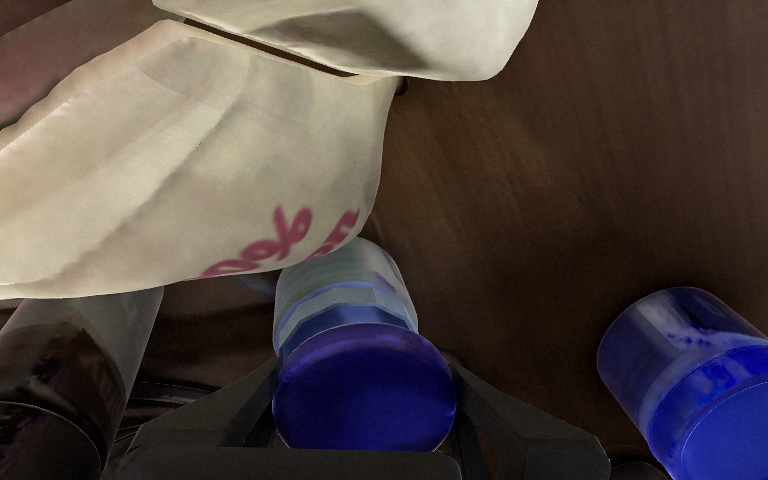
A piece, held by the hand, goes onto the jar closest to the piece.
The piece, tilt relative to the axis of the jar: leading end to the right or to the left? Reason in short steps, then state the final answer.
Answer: Leading end at [366, 388]
10 mm back along its center line: [366, 409]
If it were straight, that would be at [369, 409]
The difference has a component of 3.4 px to the left
At about 3.08 px/mm, that's 3.4 / 3.08 = 1.1 mm
Its back end leans asin(1.1 / 10) = 6° that way, so its leading end points to the right
Answer: right
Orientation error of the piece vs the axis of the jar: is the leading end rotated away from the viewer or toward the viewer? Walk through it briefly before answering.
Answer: If it were straight, the piece would be seen about 43° from end-on
It's seen about 41° from end-on
Its back end leans 43 - 41 = 2° toward the viewer, so its leading end points away from the viewer
Answer: away
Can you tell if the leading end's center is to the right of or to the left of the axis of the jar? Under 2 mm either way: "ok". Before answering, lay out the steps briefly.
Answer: Leading end at [366, 388], jar at [351, 362]
Gap along the axis ≈ 16.4 mm
Pushed straight on, it lands at [360, 358]
Its miss has a component of 9.8 px to the right
Scale that way ≈ 2.73 px/mm
Offset = 9.8 / 2.73 = 3.6 mm
Answer: right
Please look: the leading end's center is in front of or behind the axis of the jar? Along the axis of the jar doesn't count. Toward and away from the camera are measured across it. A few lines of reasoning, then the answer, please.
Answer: Leading end at [366, 388], jar at [351, 362]
Gap along the axis ≈ 16.4 mm
Pushed straight on, it lands at [360, 358]
Its miss has a component of 2.3 px toward the viewer
Scale that way ≈ 2.13 px/mm
Offset = 2.3 / 2.13 = 1.1 mm
Answer: in front
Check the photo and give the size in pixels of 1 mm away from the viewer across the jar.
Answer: 2.1
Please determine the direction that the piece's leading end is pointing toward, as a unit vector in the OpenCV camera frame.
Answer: [-0.04, -0.44, 0.89]
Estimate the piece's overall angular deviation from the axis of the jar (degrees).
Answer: 7 degrees
